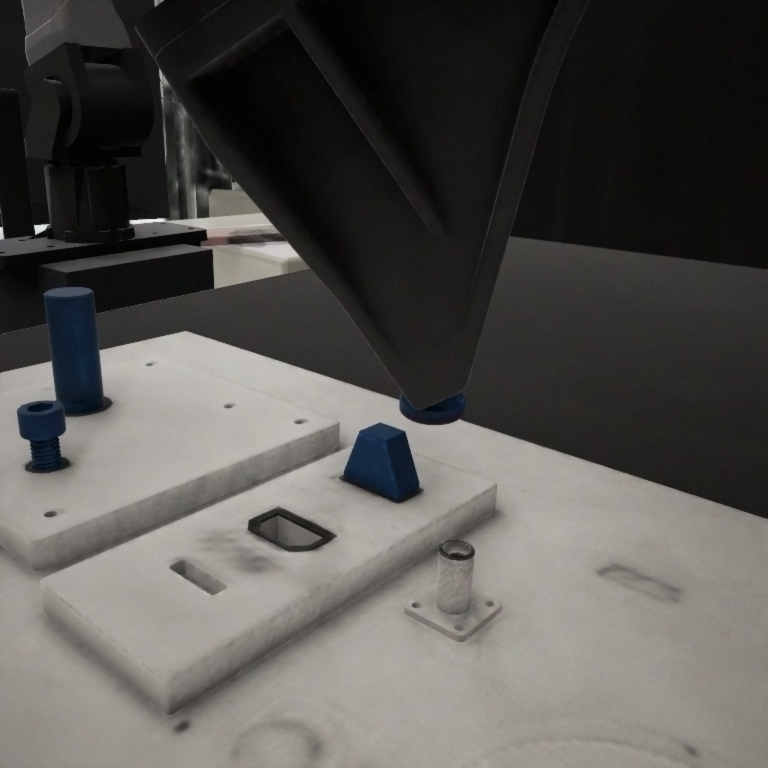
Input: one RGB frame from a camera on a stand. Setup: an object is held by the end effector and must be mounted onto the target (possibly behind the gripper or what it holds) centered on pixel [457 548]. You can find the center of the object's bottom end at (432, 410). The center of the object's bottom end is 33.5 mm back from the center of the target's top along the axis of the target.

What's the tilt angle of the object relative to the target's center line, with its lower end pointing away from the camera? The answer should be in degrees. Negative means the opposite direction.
+5

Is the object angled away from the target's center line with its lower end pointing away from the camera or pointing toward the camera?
Away

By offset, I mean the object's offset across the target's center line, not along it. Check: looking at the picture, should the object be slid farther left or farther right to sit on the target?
Farther right

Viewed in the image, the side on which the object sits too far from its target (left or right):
Left

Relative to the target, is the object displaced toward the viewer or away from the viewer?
Away from the viewer

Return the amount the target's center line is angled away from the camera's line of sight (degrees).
59 deg

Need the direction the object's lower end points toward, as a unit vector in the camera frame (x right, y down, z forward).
[-0.02, 0.91, 0.42]

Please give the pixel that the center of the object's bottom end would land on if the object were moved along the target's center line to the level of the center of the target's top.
(425, 544)

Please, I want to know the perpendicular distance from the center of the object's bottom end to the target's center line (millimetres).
7.4 mm
